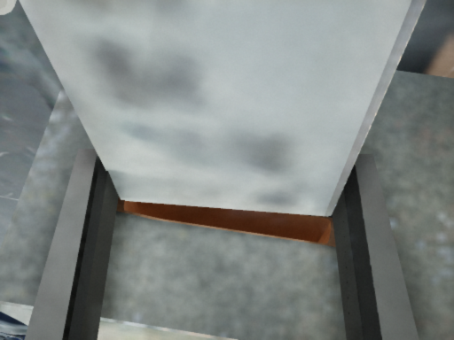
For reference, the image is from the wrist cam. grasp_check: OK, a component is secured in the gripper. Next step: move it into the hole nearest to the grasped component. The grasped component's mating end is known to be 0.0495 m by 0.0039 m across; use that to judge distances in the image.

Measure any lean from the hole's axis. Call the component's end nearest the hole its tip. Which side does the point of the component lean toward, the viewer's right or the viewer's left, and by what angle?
The viewer's right, 3°

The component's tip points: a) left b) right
b

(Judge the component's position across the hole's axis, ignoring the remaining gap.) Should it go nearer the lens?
No

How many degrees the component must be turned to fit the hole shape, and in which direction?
3° clockwise
